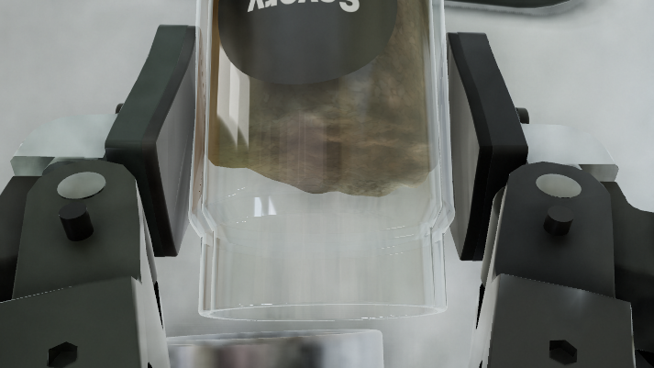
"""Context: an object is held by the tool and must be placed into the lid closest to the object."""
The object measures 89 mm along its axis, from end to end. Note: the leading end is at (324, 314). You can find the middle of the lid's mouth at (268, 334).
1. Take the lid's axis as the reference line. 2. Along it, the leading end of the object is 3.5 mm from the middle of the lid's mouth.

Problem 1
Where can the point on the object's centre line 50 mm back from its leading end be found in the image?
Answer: (321, 28)

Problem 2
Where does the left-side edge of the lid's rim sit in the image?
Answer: (164, 338)

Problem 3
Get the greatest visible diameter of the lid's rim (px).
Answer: 204 px

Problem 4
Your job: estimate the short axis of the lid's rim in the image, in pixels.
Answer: 6 px

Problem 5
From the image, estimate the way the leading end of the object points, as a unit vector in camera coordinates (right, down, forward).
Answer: [0.02, 0.97, -0.24]

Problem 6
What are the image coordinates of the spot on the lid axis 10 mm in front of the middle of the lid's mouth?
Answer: (267, 282)

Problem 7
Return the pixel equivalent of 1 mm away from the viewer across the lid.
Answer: 0.2

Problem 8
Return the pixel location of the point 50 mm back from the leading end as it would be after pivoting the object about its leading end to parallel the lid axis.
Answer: (315, 19)

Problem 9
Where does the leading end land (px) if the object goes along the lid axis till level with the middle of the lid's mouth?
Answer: (324, 336)

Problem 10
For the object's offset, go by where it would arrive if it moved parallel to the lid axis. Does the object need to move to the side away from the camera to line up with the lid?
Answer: Yes

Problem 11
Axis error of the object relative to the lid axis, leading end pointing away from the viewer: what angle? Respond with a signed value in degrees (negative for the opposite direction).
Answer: -4

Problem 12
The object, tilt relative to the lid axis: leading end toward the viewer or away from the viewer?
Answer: toward

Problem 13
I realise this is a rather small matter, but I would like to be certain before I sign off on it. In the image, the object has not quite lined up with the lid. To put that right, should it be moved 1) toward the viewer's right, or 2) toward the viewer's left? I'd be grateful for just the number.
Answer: 2

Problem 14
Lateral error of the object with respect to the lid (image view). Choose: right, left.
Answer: Right

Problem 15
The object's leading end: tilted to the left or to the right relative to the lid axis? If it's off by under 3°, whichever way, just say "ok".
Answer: ok

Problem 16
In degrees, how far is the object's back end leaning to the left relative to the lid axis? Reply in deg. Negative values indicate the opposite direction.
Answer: -1
